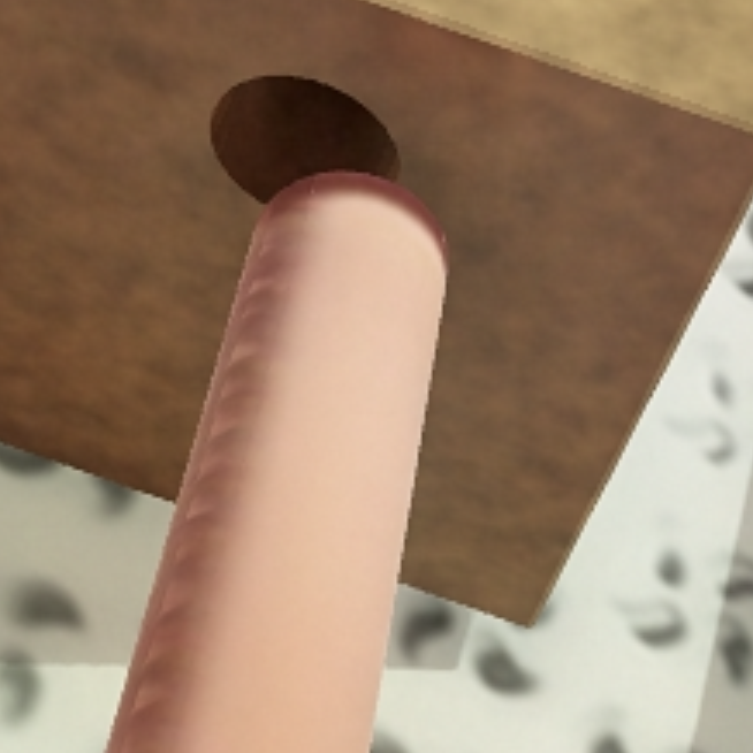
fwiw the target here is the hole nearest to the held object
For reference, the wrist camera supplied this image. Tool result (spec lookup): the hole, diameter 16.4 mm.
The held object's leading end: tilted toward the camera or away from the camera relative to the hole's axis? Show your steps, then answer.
If it were straight, the held object would be seen about 49° from end-on
It's seen about 35° from end-on
Its tail end leans 49 - 35 = 14° toward the camera, so its leading end points away from the camera
Answer: away
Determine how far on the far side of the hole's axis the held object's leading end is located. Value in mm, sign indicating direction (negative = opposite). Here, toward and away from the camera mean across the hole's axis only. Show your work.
Leading end at (349, 255), hole at (304, 151)
Gap along the axis ≈ 12.5 mm
Pushed straight in, it lands at (392, 145)
Its miss has a component of 38.4 px toward the camera
Scale that way ≈ 8.46 px/mm
Offset = 38.4 / 8.46 = 4.5 mm
Answer: -4.5
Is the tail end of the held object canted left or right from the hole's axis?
right
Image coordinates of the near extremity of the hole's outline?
(329, 85)
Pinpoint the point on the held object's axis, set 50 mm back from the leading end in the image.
(245, 720)
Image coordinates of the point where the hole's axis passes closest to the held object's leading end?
(259, 259)
